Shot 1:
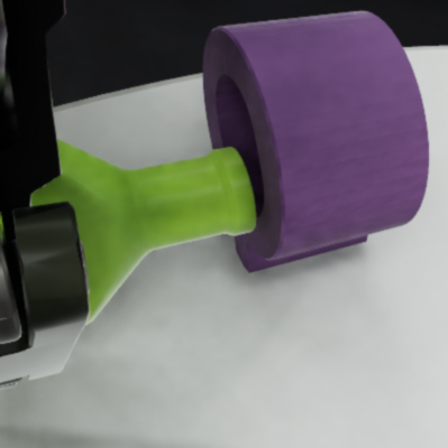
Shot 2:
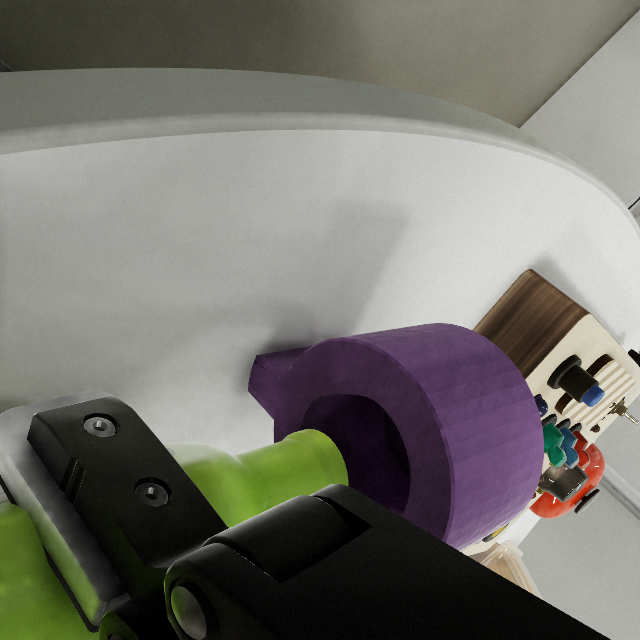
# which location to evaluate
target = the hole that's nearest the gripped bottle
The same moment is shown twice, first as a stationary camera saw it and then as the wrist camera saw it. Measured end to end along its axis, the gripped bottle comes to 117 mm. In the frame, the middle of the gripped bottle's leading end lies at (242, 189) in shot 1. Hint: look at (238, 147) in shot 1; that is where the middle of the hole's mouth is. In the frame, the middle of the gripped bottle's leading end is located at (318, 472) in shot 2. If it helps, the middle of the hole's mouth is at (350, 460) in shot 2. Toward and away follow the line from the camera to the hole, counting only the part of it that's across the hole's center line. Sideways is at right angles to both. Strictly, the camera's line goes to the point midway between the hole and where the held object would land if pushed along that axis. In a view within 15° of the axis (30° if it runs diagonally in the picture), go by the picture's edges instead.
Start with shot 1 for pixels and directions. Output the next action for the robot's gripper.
Move the gripped bottle 9.9 mm toward the top of the picture. Then slide it straight in.
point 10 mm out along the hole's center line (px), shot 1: (197, 155)
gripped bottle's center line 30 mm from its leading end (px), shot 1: (110, 217)
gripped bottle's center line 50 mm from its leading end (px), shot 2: (121, 536)
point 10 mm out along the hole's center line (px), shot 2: (318, 471)
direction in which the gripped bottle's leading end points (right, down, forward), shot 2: [0.73, -0.08, 0.68]
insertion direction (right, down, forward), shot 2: [0.73, -0.09, 0.68]
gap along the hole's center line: 1.9 mm
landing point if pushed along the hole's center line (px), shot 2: (323, 470)
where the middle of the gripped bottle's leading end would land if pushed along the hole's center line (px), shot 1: (249, 187)

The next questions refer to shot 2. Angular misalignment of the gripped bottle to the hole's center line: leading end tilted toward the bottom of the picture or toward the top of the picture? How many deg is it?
down, 0.8°

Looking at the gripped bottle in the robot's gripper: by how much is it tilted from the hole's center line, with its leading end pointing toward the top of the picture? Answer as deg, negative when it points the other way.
-0.8
